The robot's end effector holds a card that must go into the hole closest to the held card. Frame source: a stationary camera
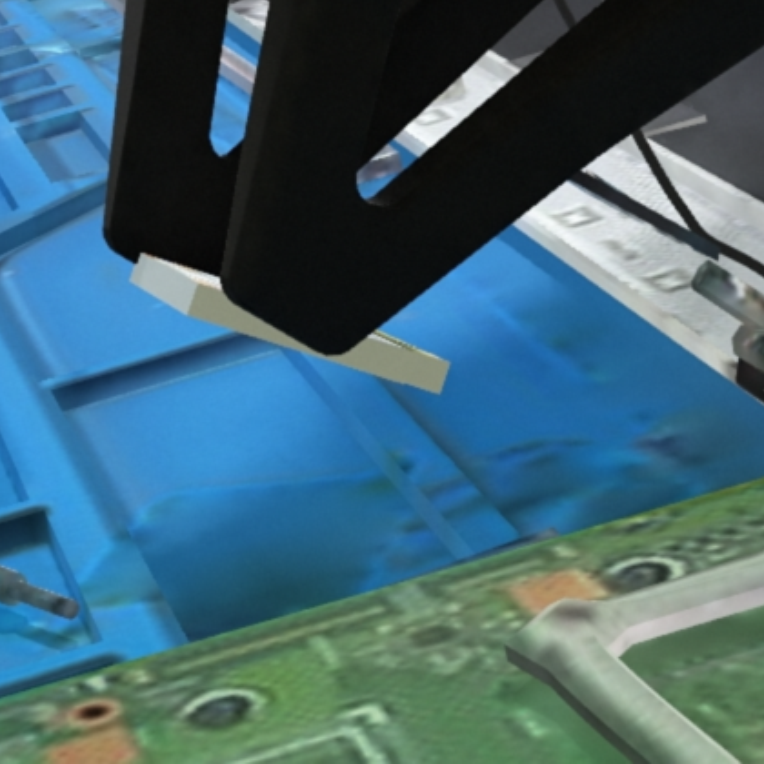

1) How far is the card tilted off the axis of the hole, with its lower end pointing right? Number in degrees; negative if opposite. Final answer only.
-32
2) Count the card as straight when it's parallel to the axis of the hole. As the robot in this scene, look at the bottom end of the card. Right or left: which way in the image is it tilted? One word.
left
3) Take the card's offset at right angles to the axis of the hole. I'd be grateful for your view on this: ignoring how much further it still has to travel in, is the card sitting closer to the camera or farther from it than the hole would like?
closer
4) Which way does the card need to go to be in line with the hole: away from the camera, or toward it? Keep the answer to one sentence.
It needs to go away from the camera.
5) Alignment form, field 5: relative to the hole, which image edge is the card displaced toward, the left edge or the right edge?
Right edge
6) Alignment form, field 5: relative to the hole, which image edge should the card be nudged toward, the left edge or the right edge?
Left edge
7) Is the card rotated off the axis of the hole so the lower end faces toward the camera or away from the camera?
toward
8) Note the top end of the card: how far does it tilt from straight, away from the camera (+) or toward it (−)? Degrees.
17°
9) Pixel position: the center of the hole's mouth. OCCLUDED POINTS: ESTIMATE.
[273, 513]
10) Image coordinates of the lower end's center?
[277, 335]
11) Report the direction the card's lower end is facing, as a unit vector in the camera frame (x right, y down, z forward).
[-0.32, 0.95, 0.04]
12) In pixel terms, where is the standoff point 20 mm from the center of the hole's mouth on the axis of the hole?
[233, 343]
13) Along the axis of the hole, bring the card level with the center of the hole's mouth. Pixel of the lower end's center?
[316, 506]
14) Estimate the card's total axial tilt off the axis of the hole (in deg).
36 degrees
